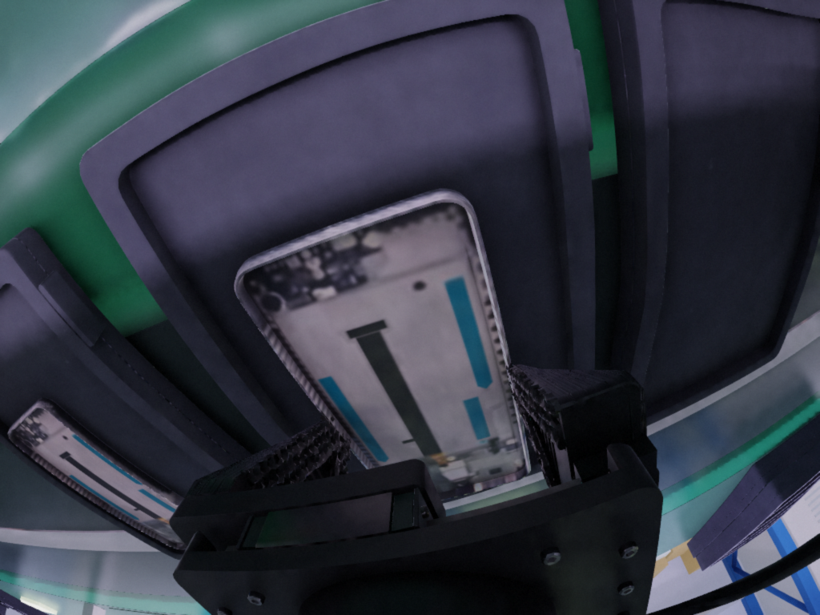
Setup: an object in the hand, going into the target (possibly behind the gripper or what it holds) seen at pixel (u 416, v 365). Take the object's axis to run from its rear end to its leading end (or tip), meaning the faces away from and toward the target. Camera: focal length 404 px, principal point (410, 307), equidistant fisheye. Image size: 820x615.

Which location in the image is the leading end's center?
(421, 397)
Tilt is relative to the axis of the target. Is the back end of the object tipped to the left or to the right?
left
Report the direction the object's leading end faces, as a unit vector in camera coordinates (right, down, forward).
[-0.08, -0.60, 0.80]
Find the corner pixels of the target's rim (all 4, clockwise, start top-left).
(105, 172), (537, 8), (572, 451), (360, 515)
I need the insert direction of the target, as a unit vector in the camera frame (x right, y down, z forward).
[-0.14, -0.58, 0.81]
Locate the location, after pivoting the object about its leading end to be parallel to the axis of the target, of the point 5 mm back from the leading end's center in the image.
(423, 406)
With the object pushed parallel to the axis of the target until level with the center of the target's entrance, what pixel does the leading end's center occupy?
(419, 386)
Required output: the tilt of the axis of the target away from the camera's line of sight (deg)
45 degrees
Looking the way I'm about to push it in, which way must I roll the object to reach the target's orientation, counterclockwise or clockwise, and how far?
Clockwise, 2°.
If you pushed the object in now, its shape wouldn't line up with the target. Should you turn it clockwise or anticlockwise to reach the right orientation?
Turn it clockwise.
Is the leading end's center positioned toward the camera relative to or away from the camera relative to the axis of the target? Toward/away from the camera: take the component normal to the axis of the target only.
away
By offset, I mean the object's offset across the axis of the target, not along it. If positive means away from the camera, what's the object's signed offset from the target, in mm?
+12.7 mm
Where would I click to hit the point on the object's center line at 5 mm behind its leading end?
(422, 406)
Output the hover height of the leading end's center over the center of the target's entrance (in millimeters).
6.2 mm
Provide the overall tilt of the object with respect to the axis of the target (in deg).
4 degrees
